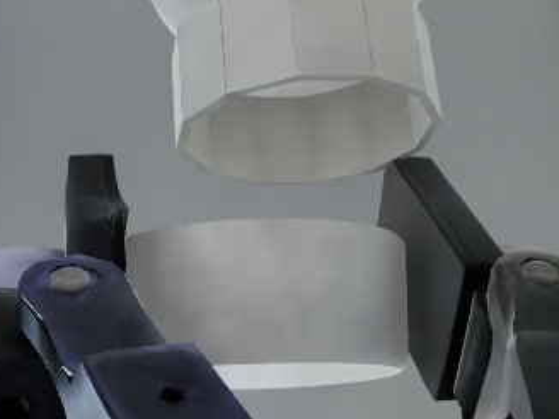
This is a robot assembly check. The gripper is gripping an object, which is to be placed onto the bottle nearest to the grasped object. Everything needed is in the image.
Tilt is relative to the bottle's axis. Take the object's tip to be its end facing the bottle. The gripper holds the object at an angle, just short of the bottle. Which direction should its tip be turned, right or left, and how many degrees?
Left, 2.0 degrees

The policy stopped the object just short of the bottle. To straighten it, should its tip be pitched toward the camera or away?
Its tip should be pitched away from the camera.

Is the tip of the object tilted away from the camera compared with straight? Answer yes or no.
no

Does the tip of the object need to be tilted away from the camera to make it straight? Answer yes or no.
yes

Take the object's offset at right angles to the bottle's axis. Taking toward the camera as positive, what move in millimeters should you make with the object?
11.4 mm

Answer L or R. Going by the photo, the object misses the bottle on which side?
L
